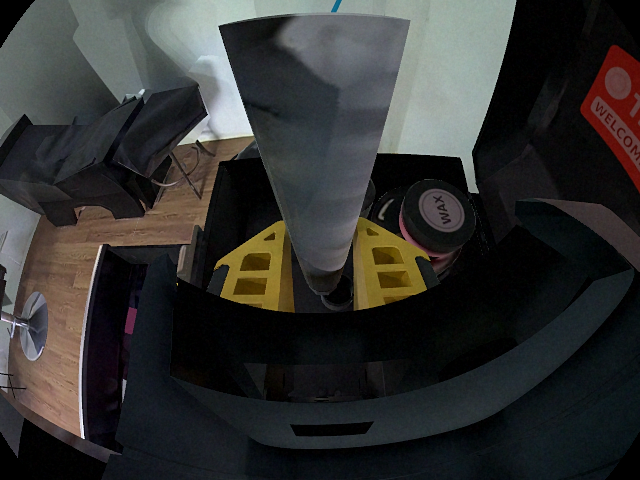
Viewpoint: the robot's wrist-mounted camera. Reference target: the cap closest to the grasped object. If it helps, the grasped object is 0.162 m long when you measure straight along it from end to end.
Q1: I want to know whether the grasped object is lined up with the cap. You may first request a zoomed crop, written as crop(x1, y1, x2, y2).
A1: crop(270, 220, 380, 330)
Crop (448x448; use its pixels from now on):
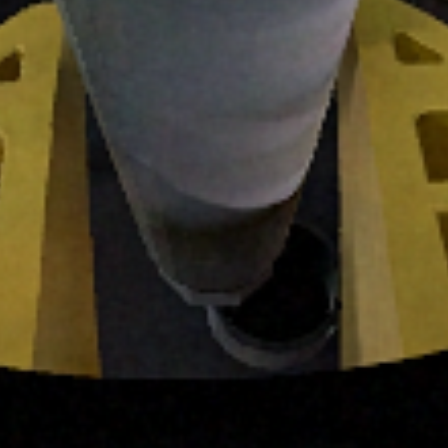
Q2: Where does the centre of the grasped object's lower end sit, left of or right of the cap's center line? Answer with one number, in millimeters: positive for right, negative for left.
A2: -10.8
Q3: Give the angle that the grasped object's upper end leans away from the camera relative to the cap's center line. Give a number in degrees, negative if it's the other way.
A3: -1
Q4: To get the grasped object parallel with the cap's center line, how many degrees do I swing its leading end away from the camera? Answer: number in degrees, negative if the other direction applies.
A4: -1
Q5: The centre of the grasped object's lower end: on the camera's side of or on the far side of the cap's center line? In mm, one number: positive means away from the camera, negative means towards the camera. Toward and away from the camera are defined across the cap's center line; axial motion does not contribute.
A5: 2.8
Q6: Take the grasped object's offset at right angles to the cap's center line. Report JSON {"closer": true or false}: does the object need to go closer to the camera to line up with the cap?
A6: {"closer": true}
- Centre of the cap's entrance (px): (276, 280)
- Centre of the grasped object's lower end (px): (216, 251)
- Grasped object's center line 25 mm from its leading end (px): (214, 206)
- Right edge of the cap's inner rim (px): (338, 283)
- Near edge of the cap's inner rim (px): (274, 341)
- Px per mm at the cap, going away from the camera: 5.4
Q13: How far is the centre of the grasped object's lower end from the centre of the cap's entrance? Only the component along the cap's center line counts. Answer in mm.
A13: Hard to tell from nearly end-on: about 0 to 11 mm. A side view would settle it.
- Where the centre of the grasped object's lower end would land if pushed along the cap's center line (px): (216, 263)
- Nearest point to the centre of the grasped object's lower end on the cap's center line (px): (278, 269)
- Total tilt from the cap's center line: 1 degree
